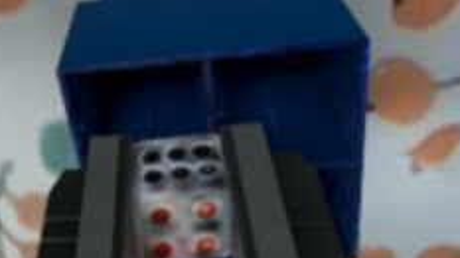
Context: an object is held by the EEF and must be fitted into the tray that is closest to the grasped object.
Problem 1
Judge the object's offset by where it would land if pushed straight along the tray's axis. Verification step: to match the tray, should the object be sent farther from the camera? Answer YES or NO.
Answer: YES

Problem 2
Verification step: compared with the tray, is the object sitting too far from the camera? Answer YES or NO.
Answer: NO

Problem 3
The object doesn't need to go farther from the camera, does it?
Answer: Yes, it does.

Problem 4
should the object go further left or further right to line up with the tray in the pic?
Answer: further left

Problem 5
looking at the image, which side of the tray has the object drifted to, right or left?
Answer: right

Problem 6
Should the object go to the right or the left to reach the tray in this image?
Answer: The left
